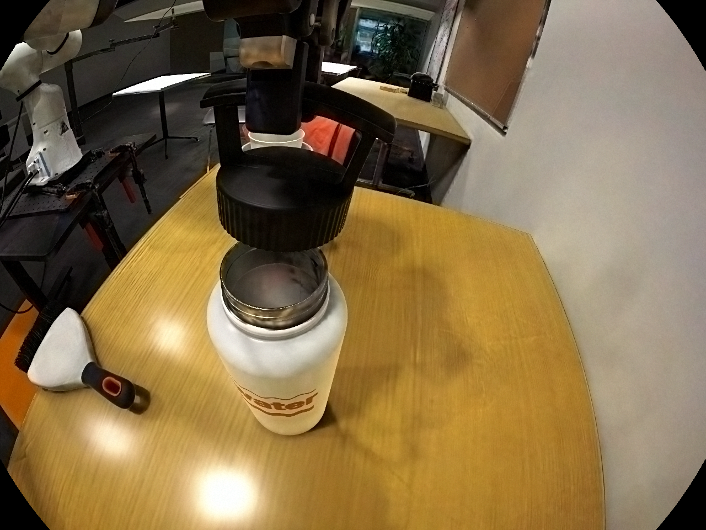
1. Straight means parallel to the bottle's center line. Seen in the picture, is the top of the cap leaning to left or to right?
right

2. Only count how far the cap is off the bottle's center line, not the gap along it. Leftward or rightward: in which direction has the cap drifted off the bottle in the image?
Rightward

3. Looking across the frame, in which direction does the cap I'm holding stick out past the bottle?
To the right.

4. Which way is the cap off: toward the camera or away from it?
Away from the camera, 20.1 mm.

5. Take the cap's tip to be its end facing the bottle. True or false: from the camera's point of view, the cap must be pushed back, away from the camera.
False
